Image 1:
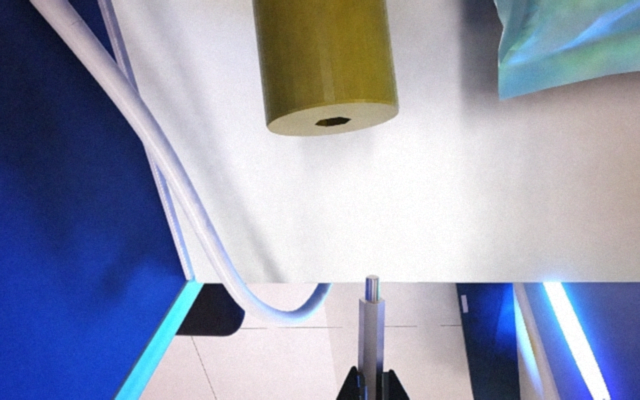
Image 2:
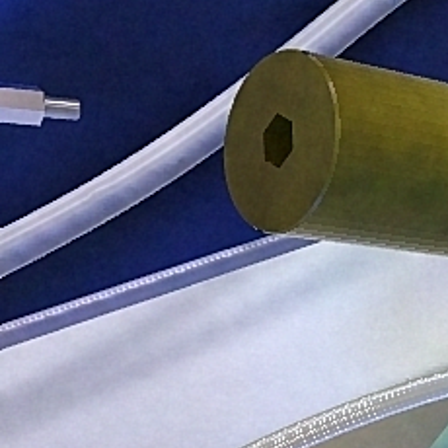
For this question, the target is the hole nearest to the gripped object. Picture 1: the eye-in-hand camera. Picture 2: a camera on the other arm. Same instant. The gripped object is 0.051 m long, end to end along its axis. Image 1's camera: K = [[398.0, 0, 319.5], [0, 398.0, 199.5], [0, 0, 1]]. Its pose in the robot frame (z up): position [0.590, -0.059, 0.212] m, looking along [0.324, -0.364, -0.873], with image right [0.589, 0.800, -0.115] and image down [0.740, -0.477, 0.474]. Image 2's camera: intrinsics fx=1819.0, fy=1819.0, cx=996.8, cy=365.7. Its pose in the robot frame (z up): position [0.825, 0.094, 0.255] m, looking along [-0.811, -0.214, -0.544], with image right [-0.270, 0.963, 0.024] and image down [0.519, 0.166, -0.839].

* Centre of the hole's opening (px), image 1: (332, 122)
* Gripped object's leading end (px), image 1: (372, 276)
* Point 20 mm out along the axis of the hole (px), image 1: (343, 212)
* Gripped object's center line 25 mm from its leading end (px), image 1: (370, 386)
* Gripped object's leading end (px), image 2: (77, 109)
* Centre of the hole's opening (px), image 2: (278, 140)
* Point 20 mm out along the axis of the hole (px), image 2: (157, 119)
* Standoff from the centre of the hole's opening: 34 mm
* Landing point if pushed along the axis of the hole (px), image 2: (294, 147)
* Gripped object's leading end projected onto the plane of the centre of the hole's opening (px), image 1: (353, 118)
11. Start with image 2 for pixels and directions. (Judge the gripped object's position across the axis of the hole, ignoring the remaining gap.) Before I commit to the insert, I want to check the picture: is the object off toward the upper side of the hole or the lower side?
It's off toward the lower side in the picture.
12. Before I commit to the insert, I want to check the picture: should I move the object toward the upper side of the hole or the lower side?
Move it toward the upper side in the picture.
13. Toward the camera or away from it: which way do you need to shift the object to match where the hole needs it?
Away
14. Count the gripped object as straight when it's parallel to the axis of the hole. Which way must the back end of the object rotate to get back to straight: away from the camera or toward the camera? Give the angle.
Toward the camera, 10°
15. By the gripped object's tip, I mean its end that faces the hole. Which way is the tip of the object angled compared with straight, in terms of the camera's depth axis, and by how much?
Toward the camera, 10°
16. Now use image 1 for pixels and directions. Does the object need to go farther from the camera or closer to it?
Farther from the camera, by 1 mm.
